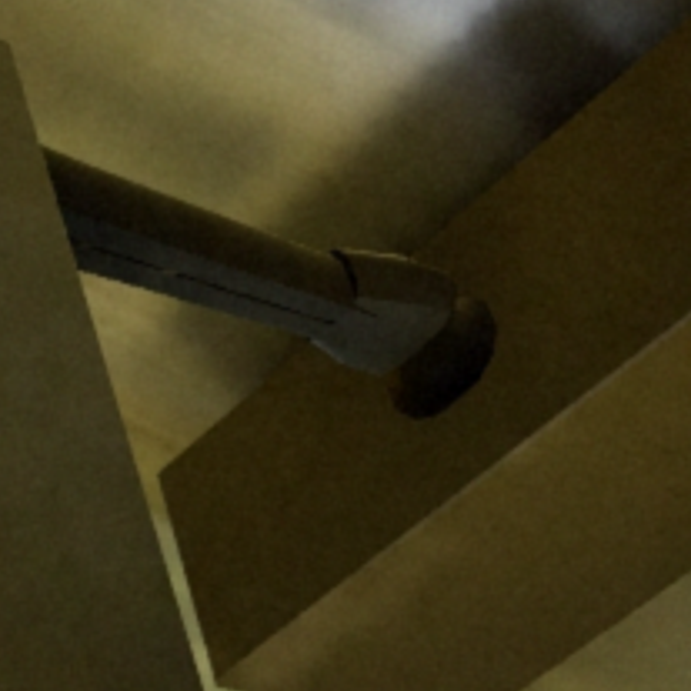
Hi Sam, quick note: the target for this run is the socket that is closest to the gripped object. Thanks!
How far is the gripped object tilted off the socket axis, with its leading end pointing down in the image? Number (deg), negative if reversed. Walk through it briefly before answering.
Leading end at (419, 326)
30 mm back along its center line: (189, 247)
If it were straight, that would be at (193, 246)
The difference has a component of 1.6 px down in the image
At about 11.28 px/mm, that's 1.6 / 11.28 = 0.1 mm
Its rear end leans asin(0.1 / 30) = 0° that way
=> 0
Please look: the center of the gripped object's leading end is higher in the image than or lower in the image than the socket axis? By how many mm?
higher, 2.2 mm
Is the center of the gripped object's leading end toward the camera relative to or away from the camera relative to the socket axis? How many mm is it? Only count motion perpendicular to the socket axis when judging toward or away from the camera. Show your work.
Leading end at (419, 326), socket at (441, 359)
Gap along the axis ≈ 6.9 mm
Pushed straight in, it lands at (466, 343)
Its miss has a component of 19.8 px toward the camera
Scale that way ≈ 7.84 px/mm
Offset = 19.8 / 7.84 = 2.5 mm
=> toward, 2.5 mm
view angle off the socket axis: 43°
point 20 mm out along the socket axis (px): (299, 310)
